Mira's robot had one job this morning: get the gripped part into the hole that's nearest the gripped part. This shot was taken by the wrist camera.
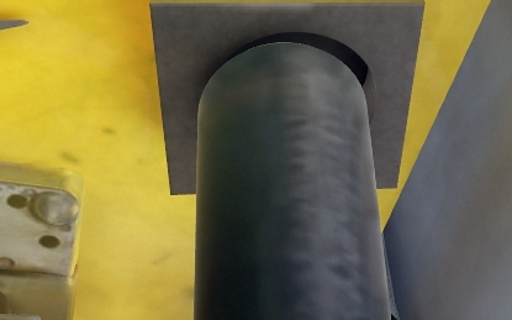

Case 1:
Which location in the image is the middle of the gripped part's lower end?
(283, 111)
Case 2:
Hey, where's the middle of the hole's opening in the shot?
(293, 104)
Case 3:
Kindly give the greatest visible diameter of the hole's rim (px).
170
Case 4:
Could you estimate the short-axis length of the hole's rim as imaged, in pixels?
134
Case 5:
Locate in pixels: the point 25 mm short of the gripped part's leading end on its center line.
(284, 145)
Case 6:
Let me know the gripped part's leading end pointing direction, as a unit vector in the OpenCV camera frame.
[-0.08, -0.44, 0.90]
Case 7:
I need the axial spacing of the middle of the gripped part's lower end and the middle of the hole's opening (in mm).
4.9
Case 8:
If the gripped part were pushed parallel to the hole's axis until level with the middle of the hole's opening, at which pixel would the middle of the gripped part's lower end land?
(282, 104)
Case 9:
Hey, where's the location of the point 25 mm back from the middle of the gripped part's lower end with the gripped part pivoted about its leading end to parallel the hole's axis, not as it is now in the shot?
(285, 150)
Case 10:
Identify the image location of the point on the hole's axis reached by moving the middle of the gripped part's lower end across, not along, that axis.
(293, 111)
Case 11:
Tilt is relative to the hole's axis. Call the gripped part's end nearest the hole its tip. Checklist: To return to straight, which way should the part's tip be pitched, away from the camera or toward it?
The tip should be pitched 5.3° toward the camera.
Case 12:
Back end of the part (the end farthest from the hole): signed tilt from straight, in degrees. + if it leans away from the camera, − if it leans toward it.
-5.3°
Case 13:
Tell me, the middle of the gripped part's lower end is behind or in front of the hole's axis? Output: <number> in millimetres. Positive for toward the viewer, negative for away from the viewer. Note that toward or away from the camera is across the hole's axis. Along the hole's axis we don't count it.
0.5
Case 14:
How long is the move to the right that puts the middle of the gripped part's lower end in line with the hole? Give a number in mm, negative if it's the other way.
4.6
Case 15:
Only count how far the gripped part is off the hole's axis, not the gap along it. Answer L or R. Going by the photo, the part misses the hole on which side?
L
